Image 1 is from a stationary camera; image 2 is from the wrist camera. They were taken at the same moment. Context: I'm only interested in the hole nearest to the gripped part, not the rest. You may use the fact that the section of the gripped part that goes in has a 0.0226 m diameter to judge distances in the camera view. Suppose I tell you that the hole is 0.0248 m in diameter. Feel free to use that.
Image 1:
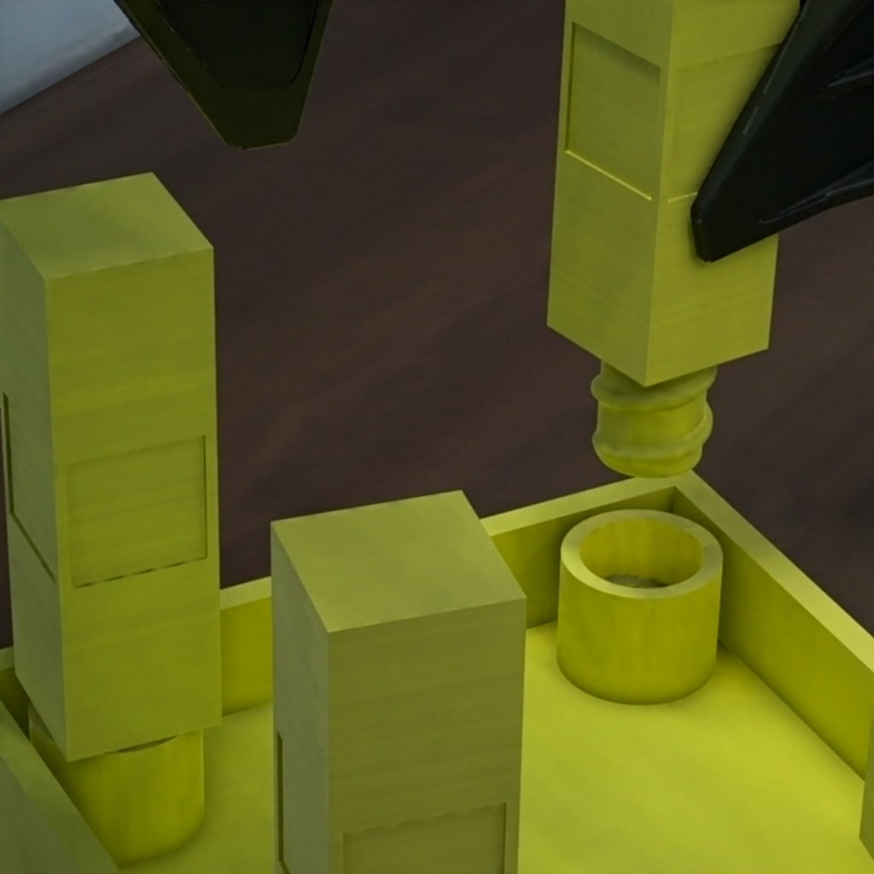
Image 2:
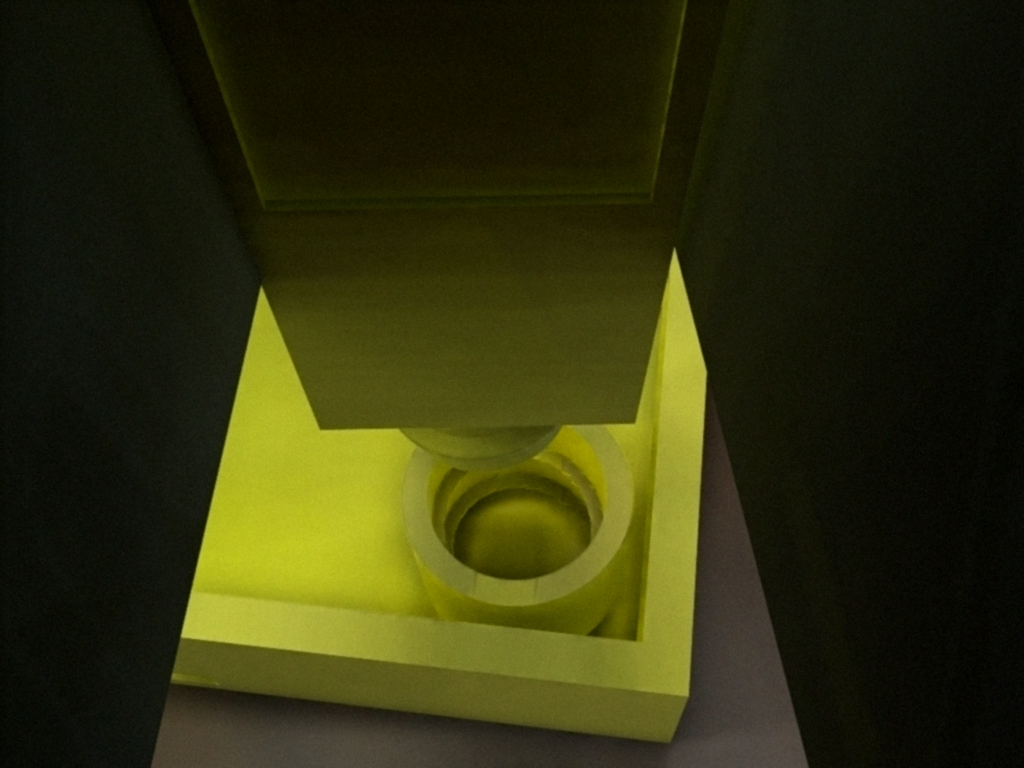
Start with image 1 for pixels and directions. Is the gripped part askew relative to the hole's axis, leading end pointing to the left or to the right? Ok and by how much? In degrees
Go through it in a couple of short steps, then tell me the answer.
Leading end at [647, 453]
50 mm back along its center line: [664, 217]
If it were straight, that would be at [660, 224]
The difference has a component of 4.3 px to the right
At about 5.4 px/mm, that's 4.3 / 5.4 = 0.8 mm
Its tail end leans asin(0.8 / 50) = 1° that way, so its leading end points to the left
Answer: left, 1°
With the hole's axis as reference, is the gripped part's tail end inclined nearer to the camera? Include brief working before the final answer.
Leading end at [647, 453]
50 mm back along its center line: [664, 217]
If it were straight, that would be at [660, 224]
The difference has a component of 7.2 px further from the camera
At about 2.53 px/mm, that's 7.2 / 2.53 = 2.8 mm
Its tail end leans asin(2.8 / 50) = 3° that way, so its leading end points nearer to the camera
Answer: no
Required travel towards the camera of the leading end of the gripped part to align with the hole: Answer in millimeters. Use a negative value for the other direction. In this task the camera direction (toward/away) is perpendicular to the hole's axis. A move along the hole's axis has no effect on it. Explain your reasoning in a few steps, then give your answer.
Image 1: leading end at [647, 453], hole at [641, 553]
Image 2: leading end at [485, 394], hole at [516, 493]
Let g be the gap along the axis, d the offset away from image 1's camera, and s the offset to the right in image 1
s ≈ -0.1 mm
In image 1 it looks 19.2 mm out along the axis: 0.84 g + 0.55 d = 19.2
In image 2 it looks 12.1 mm out along the axis: 0.39 g - 0.65 d - 0.66 s = 12.1
Solving: g = 25.1 mm, d = -3.4 mm
Answer: -3.4
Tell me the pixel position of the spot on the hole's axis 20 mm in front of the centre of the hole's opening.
[646, 467]
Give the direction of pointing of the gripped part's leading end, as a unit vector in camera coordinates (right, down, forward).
[-0.04, 0.88, 0.48]
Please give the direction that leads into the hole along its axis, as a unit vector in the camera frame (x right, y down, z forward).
[-0.02, 0.85, 0.52]
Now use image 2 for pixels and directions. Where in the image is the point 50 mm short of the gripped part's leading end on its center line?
[467, 135]
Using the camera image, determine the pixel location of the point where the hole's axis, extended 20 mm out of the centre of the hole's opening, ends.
[510, 430]
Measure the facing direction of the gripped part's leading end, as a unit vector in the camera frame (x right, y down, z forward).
[0.01, 0.43, 0.90]
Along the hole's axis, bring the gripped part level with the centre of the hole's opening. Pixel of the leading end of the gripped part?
[497, 478]
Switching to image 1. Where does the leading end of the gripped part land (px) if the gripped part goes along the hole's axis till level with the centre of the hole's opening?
[641, 563]
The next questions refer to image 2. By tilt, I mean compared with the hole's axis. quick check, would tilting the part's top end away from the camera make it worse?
no
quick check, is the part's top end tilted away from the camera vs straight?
no
